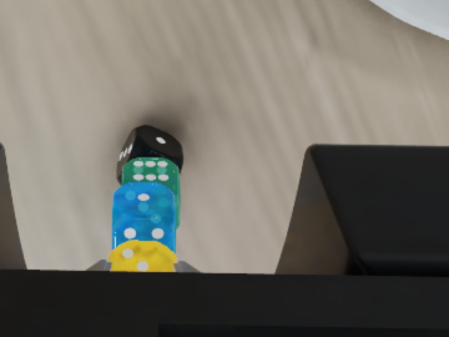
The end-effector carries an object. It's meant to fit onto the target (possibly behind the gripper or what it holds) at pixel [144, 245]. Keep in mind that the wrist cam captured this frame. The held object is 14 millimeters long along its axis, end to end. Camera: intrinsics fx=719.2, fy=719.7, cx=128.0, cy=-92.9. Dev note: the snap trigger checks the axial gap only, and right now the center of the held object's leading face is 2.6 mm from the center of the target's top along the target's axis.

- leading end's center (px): [142, 261]
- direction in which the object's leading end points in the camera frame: [0.02, -0.40, 0.91]
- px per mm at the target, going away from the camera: 4.1
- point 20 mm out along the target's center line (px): [145, 315]
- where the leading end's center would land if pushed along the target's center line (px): [142, 253]
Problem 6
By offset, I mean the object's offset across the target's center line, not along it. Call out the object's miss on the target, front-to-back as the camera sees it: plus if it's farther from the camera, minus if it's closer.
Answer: +2 mm
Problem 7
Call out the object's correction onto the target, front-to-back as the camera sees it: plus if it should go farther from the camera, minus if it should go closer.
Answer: -2 mm
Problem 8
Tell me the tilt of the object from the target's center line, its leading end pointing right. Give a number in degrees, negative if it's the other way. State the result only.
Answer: +1
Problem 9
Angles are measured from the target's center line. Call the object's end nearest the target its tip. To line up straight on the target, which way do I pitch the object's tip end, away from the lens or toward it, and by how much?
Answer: Away from the lens, 13°
